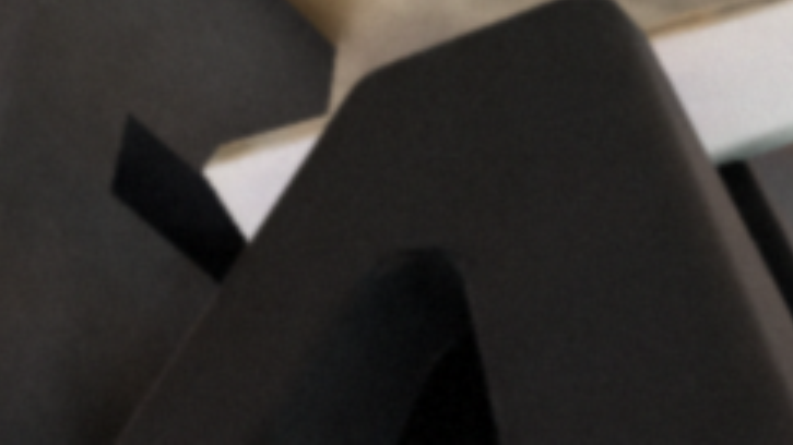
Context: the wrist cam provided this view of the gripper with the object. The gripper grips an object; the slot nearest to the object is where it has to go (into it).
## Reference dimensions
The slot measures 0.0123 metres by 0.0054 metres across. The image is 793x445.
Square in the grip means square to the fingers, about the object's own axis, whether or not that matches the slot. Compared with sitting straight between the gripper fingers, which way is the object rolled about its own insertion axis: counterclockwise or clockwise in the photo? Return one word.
clockwise
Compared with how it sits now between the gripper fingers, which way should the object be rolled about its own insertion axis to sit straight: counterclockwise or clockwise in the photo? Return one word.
counterclockwise
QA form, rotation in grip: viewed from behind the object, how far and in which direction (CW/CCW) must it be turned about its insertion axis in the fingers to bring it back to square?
23.1° CCW
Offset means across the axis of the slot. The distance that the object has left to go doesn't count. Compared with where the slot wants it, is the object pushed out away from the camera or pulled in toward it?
Pulled in
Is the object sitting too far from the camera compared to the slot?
No
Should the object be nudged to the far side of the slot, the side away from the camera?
Yes
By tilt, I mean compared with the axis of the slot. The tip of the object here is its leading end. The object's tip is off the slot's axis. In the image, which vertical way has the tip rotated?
Up
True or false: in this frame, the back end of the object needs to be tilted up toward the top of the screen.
True
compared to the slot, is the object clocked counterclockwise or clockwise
clockwise
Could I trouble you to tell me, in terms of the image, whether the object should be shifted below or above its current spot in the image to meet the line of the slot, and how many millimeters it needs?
Above, 2 mm
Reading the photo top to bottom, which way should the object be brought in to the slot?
Toward the top
